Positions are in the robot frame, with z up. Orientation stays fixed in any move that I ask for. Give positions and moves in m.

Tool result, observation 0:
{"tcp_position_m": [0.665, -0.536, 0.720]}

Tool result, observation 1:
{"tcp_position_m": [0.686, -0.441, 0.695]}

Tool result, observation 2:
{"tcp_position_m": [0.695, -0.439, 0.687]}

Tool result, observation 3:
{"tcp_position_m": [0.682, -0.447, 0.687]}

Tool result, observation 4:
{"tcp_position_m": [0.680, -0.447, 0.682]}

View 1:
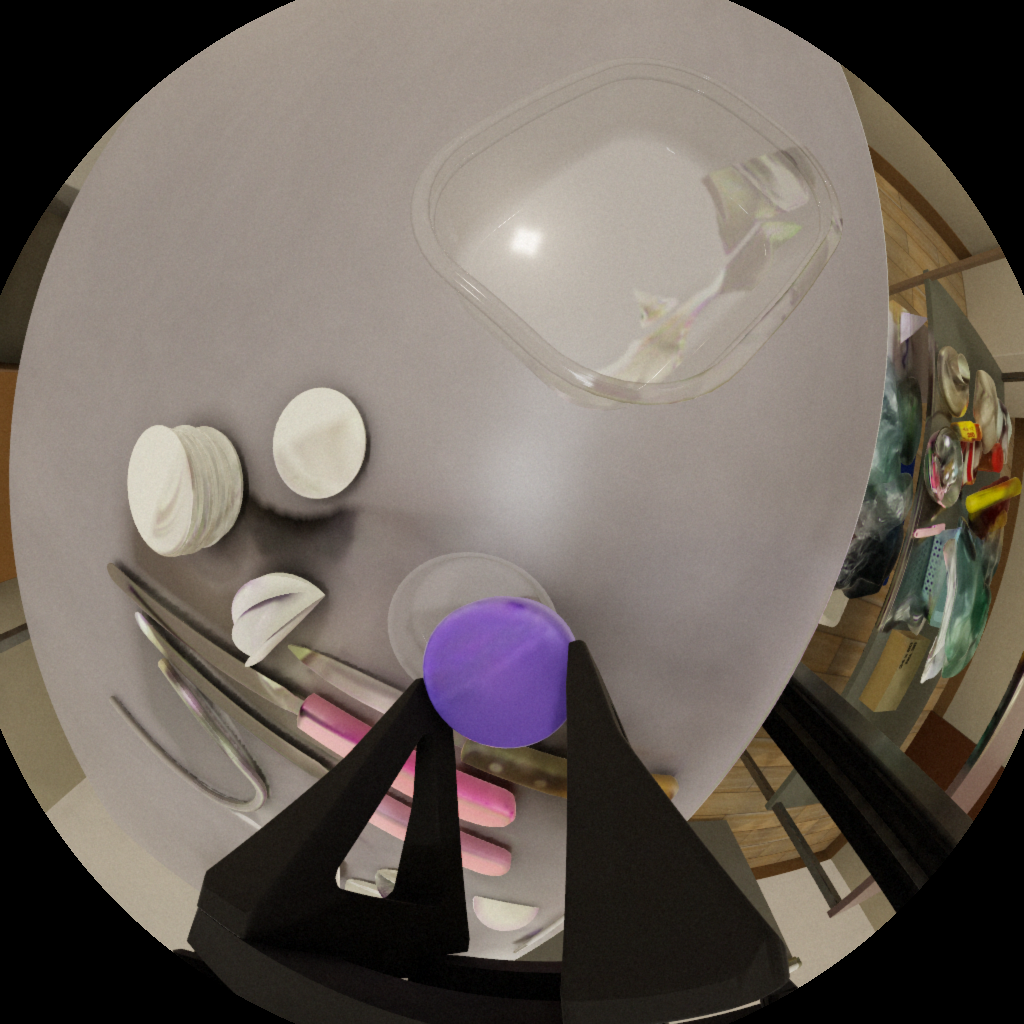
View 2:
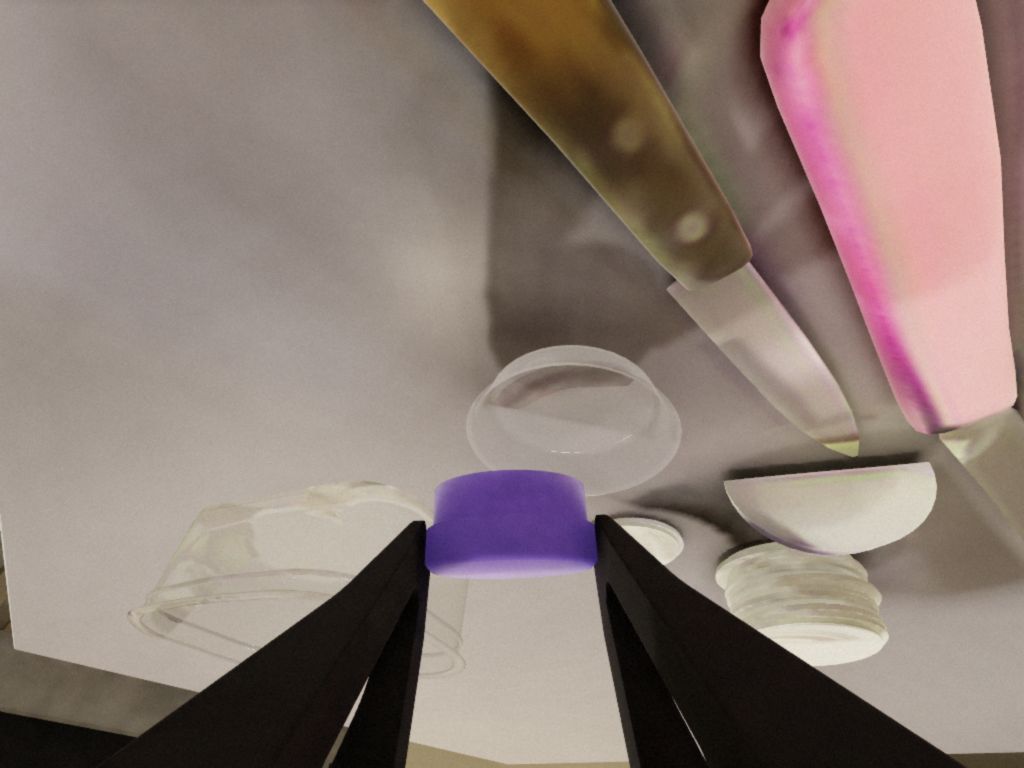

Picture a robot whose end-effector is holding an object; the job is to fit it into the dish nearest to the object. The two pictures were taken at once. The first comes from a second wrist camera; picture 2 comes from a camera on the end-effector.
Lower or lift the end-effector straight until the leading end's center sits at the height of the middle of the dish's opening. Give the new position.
[0.680, -0.447, 0.662]
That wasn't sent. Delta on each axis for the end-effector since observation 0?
[0.015, 0.089, -0.038]
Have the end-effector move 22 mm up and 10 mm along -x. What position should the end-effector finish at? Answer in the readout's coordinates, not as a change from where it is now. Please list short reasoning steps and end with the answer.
Now at [0.680, -0.447, 0.682]
Move by [-0.010, 0.000, 0.022]
x: 0.680 - 0.010 = 0.670
y: -0.447 + 0.000 = -0.447
z: 0.682 + 0.022 = 0.704
=> [0.670, -0.447, 0.704]
